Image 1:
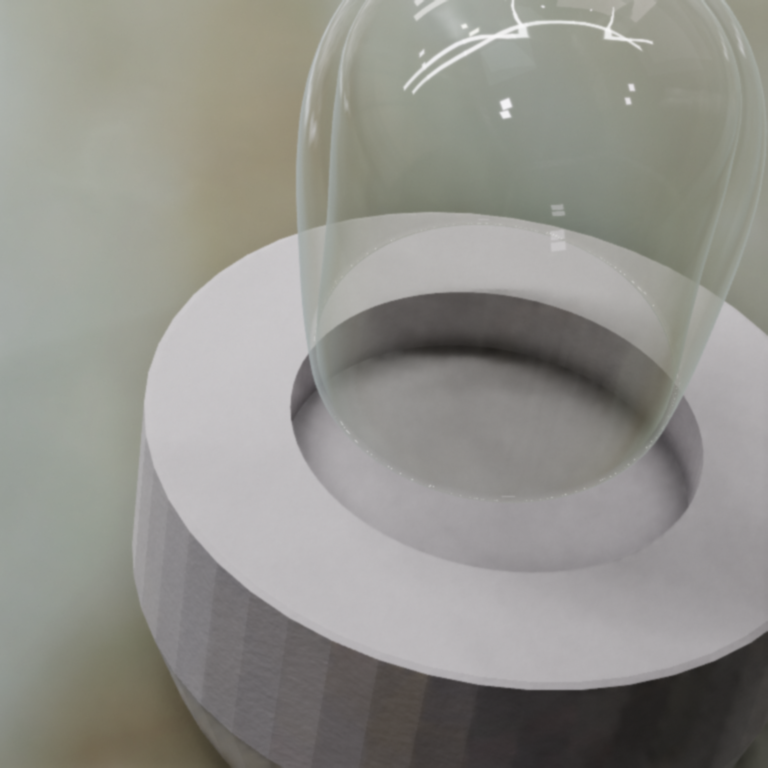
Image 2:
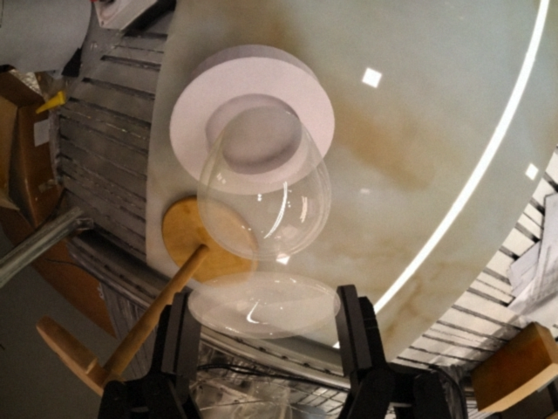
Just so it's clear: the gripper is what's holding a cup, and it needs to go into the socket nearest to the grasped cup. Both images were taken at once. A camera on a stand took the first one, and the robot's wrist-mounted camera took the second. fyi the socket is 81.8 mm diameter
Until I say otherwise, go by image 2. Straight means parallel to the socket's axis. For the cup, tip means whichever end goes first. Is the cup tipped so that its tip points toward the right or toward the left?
Its tip points toward the right.

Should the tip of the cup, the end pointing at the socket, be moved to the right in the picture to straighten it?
No

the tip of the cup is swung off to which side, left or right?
right

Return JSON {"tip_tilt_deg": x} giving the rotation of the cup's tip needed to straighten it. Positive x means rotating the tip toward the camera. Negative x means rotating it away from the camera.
{"tip_tilt_deg": 8}

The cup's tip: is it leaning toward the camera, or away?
away

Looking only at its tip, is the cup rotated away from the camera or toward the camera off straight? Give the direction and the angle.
Away from the camera, 8°

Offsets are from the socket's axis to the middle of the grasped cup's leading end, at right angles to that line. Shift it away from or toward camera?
Toward

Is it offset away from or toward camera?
Away

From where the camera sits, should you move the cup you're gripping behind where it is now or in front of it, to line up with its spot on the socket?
In front

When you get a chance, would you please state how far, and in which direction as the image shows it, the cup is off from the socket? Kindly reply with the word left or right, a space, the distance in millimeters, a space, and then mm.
right 8.3 mm

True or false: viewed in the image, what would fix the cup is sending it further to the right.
False
